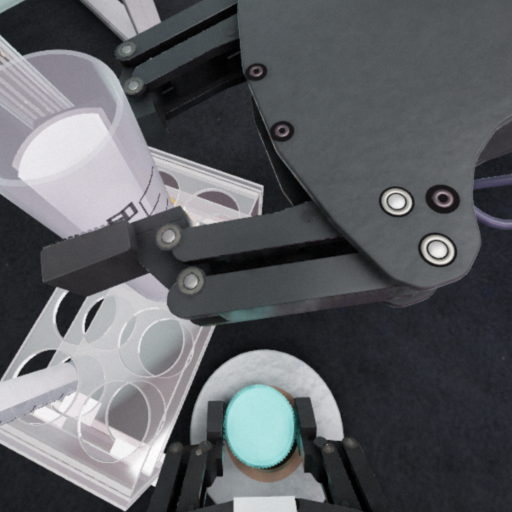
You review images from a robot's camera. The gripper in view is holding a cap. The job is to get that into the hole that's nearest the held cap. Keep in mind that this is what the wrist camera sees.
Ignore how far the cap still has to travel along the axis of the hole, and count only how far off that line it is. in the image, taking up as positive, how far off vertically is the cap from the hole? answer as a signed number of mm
+4 mm
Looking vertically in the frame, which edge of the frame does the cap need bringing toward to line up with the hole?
The bottom edge
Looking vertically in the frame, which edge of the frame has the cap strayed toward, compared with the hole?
The top edge
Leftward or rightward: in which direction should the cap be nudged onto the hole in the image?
Rightward
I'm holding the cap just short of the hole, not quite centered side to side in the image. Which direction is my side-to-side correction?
Rightward.
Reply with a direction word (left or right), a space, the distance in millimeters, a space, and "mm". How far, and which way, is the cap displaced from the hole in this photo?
left 4 mm
